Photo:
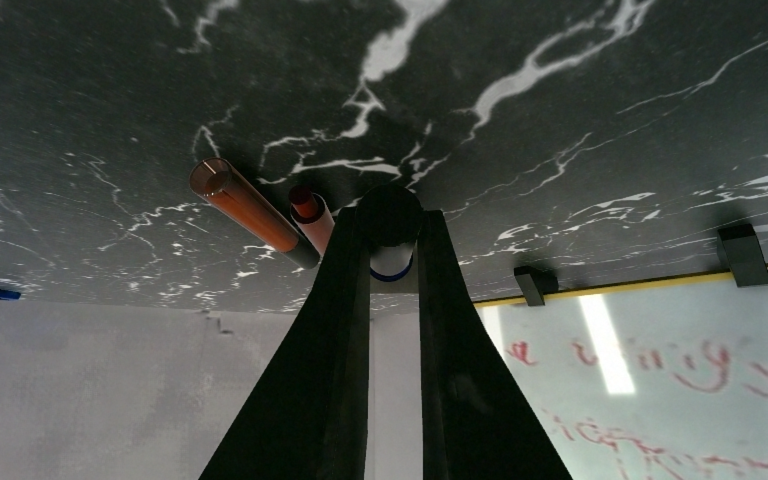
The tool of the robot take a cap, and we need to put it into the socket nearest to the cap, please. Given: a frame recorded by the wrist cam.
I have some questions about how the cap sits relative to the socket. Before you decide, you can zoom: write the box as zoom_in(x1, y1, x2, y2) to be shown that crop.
zoom_in(330, 200, 430, 300)
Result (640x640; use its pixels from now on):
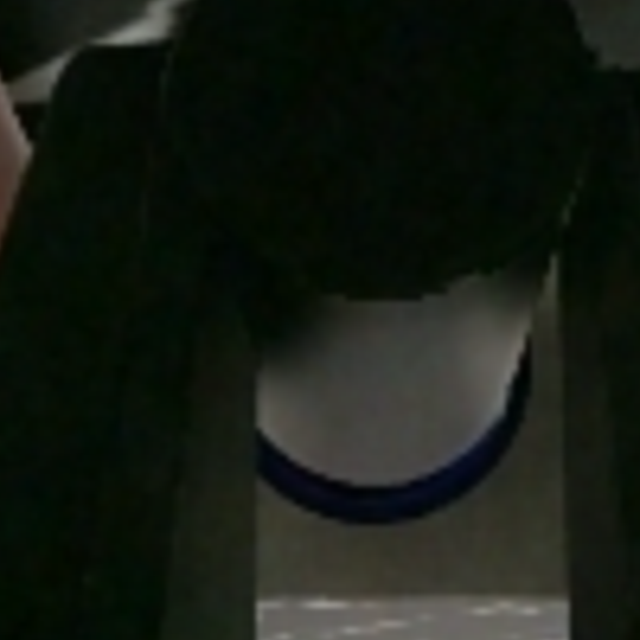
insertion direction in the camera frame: [0.00, 0.11, 0.99]
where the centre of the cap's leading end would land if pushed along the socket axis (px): (371, 365)
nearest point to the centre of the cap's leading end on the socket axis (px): (375, 348)

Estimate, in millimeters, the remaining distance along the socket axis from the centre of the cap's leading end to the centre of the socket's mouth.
Can't tell exactly when looking along the axis: about 9 to 22 mm. A look from the side would settle it.
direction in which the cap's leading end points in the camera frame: [0.01, 0.29, 0.96]

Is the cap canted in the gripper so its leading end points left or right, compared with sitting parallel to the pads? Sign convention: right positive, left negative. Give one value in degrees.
-2
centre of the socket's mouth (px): (372, 364)
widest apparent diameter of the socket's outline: 280 px
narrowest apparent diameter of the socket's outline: 277 px
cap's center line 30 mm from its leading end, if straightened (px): (382, 302)
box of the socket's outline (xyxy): [233, 226, 512, 504]

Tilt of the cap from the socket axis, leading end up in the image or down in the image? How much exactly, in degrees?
down, 10°

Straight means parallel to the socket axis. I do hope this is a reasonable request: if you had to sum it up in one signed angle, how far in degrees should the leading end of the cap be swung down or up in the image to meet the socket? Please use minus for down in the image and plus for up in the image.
+10°
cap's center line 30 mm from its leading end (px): (379, 173)
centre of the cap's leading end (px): (373, 350)
